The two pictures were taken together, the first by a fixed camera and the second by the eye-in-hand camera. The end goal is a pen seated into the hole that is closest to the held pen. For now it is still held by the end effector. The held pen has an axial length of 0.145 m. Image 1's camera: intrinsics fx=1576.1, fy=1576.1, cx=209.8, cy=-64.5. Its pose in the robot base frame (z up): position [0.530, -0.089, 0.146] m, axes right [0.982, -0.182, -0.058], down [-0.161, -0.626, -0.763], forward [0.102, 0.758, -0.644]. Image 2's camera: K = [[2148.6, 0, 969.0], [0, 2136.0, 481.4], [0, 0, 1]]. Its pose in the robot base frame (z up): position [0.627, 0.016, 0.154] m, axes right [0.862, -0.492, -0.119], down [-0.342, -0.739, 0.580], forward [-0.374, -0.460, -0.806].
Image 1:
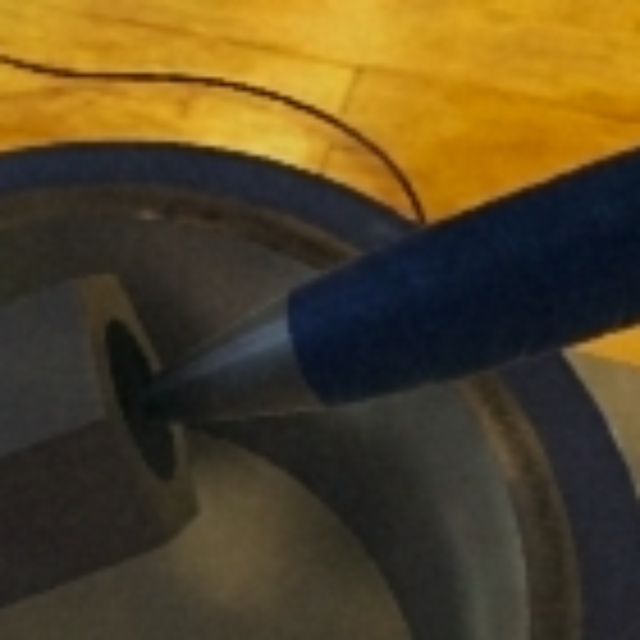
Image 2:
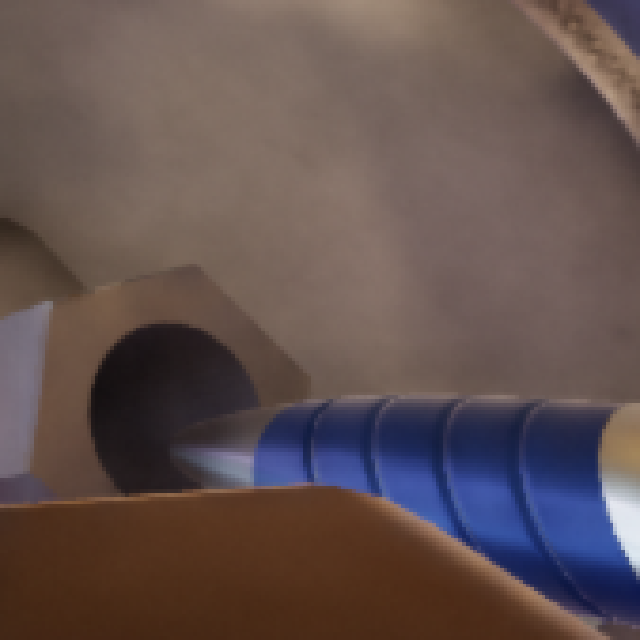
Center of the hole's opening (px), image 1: (141, 398)
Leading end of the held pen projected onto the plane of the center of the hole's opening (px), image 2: (182, 450)
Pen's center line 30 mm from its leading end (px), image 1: (527, 273)
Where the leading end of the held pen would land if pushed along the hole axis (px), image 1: (137, 407)
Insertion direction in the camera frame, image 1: [-0.92, 0.39, 0.10]
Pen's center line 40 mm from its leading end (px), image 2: (600, 512)
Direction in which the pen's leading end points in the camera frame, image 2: [-0.78, -0.10, 0.62]
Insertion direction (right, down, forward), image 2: [-0.79, 0.15, 0.60]
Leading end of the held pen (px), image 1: (147, 403)
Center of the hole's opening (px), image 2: (178, 421)

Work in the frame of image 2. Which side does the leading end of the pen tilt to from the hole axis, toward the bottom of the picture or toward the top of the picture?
Up

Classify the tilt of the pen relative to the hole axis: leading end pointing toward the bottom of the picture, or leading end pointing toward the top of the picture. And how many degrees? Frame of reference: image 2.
Up, 13°
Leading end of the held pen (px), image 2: (188, 448)

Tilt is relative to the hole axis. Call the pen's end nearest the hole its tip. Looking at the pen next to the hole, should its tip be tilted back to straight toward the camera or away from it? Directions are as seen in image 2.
Its tip should be tilted back toward the camera.
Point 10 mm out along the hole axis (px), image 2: (268, 395)
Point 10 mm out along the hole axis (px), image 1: (265, 350)
